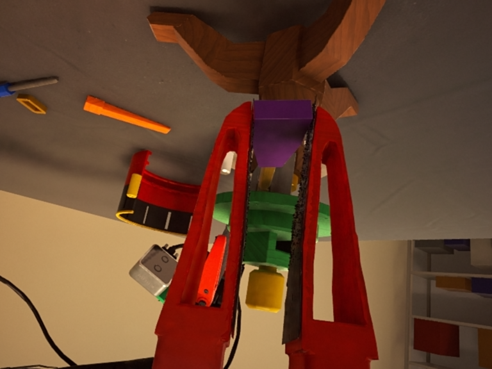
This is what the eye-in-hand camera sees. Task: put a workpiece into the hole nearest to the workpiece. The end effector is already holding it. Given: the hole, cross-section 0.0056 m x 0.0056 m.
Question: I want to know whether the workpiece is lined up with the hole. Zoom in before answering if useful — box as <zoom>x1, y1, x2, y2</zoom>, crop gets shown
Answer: <zoom>210, 130, 310, 230</zoom>
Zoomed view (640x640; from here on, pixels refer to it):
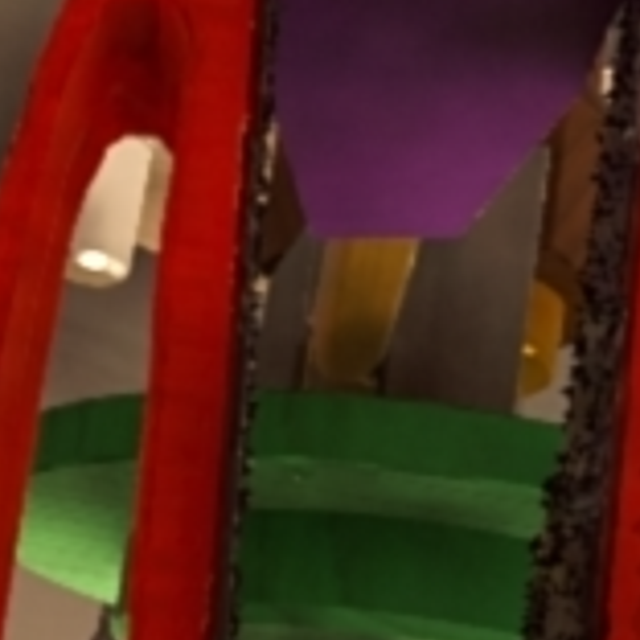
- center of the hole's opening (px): [341, 364]

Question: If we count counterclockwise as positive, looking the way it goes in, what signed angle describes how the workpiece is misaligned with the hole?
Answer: 10°

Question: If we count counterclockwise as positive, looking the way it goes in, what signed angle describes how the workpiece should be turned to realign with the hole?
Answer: -10°

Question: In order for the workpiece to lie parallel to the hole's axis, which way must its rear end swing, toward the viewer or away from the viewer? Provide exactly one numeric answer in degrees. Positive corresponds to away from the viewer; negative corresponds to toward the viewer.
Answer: 2

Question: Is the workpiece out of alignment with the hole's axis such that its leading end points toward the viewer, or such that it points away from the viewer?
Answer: away
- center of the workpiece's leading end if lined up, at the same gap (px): [340, 349]
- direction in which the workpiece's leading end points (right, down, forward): [-0.02, 0.28, 0.96]
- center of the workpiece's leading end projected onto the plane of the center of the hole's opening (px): [344, 367]
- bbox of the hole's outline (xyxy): [297, 322, 385, 406]
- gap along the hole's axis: 3.6 mm

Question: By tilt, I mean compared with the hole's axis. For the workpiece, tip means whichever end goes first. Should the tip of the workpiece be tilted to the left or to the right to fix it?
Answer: The tip should be tilted to the right.

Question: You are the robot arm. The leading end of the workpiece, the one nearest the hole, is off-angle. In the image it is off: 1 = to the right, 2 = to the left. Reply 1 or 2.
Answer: 2
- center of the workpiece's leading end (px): [344, 352]
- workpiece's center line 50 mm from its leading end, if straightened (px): [327, 57]
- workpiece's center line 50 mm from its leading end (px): [411, 86]

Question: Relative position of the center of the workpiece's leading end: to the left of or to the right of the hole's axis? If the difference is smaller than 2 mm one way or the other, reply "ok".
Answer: ok
